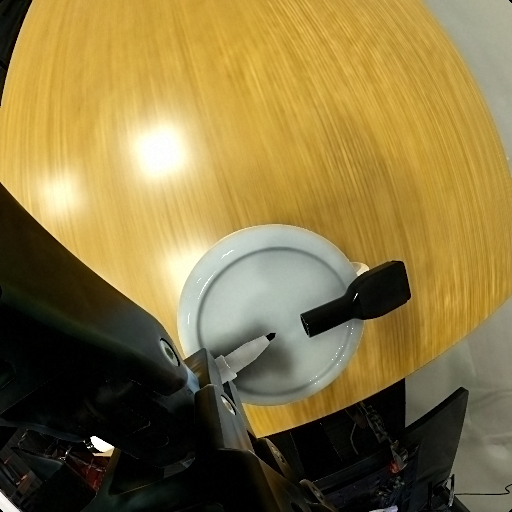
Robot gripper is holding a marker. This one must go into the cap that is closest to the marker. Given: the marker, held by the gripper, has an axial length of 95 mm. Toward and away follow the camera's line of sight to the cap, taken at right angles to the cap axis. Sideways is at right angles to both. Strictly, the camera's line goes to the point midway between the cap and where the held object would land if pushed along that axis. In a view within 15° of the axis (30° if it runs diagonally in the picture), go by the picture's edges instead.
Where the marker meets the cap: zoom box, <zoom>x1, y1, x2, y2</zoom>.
<zoom>190, 270, 330, 410</zoom>
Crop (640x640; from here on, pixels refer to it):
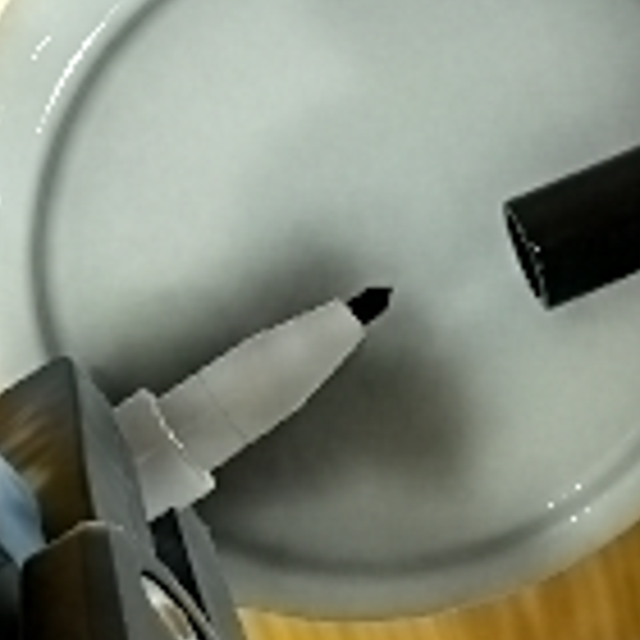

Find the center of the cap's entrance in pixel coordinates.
(524, 256)

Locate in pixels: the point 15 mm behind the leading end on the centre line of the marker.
(241, 395)

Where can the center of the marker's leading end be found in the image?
(392, 287)

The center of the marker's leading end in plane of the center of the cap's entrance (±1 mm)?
No

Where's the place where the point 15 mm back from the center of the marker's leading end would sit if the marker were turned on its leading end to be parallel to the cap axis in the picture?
(219, 350)

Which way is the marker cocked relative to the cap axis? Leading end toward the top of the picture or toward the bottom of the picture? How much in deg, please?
16 degrees up

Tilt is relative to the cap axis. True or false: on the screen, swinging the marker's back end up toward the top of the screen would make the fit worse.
False

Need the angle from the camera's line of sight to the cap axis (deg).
82

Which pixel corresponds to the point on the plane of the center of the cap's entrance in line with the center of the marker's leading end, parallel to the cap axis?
(516, 237)

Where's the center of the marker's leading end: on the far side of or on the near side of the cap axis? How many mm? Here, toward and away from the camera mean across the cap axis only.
Hard to tell from this view: probably between 2.0 mm to the near side and 9.0 mm to the far side. A closer look or another angle would help.

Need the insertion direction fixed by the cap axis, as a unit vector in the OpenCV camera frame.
[0.94, -0.35, 0.06]

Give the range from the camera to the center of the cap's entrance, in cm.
9.4 cm

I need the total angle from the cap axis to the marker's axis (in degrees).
16
